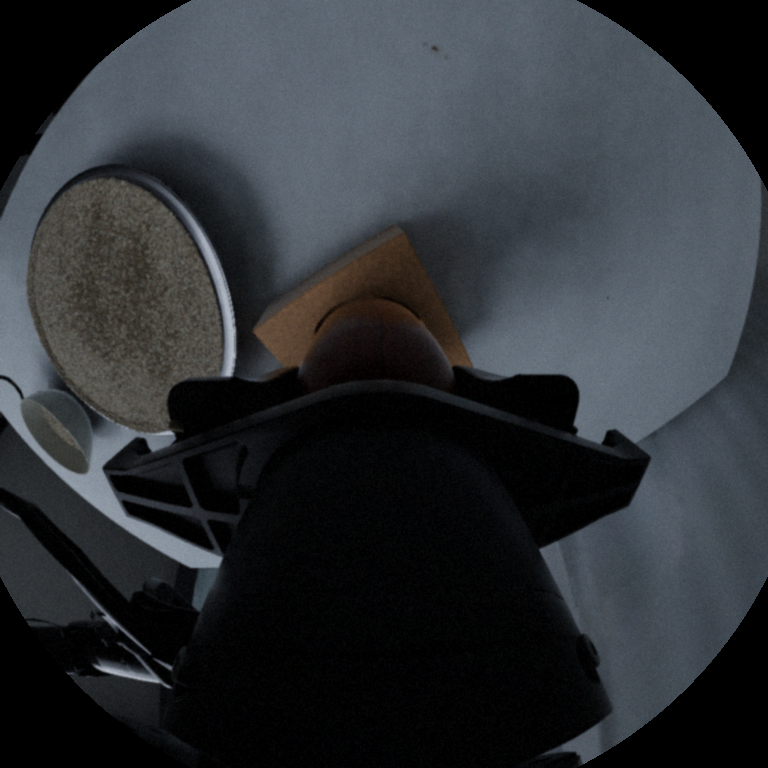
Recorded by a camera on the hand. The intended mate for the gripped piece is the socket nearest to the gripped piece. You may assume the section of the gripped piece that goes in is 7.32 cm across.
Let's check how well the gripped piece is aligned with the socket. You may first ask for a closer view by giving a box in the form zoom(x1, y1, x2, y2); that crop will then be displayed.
zoom(250, 200, 470, 420)
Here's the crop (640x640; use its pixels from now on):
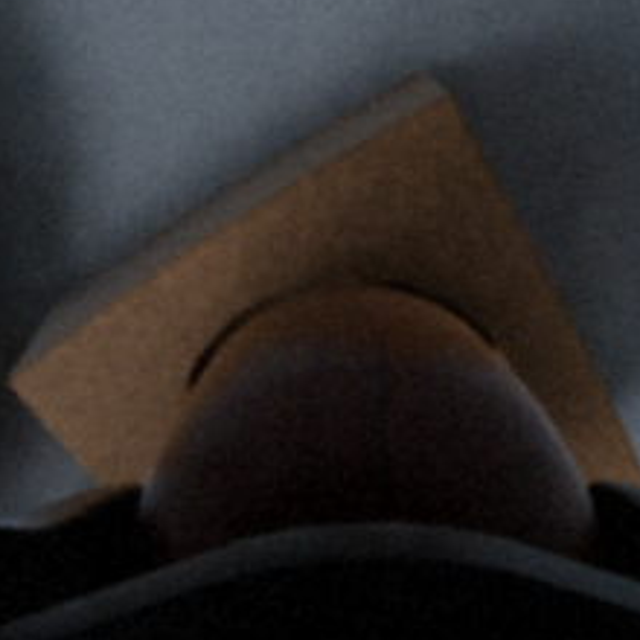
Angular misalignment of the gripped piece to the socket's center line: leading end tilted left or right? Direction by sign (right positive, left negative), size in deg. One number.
1
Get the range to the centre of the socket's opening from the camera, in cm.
18.4 cm
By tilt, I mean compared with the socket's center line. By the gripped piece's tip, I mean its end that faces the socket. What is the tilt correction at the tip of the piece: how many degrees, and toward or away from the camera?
3° away from the camera
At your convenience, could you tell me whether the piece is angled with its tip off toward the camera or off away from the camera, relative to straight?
Toward
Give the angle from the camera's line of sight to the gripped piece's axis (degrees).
33°
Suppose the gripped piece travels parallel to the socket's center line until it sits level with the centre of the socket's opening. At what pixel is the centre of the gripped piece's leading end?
x=350, y=409
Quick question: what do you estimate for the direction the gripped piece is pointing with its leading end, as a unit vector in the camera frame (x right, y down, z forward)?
[-0.08, -0.64, 0.76]
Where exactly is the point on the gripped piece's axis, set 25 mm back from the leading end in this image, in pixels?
x=359, y=506
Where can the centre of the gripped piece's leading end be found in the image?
x=352, y=429
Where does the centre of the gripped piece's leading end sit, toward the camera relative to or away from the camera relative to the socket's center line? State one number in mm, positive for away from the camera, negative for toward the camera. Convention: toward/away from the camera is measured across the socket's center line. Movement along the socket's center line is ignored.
-8.0
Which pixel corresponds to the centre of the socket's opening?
x=350, y=442
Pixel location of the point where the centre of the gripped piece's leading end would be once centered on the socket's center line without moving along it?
x=353, y=463
